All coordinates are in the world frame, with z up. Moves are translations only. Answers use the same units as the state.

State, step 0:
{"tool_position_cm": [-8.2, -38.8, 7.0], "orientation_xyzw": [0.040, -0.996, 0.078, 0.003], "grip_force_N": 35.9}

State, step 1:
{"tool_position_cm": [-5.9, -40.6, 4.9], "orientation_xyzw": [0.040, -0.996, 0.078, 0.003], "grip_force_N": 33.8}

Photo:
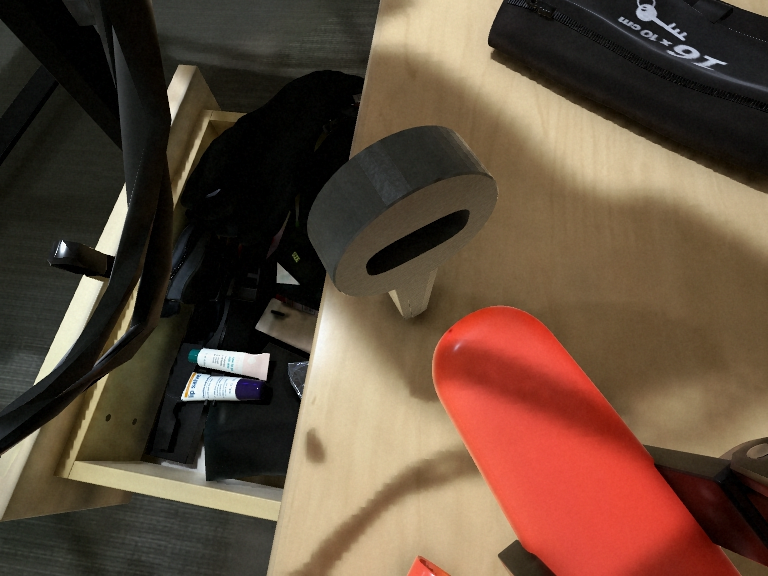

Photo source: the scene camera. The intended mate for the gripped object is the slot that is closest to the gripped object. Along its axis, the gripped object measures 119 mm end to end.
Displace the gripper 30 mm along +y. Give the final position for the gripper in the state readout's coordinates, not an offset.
[-5.9, -37.6, 4.9]
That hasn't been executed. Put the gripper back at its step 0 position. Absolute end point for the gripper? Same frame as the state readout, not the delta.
[-8.2, -38.8, 7.0]
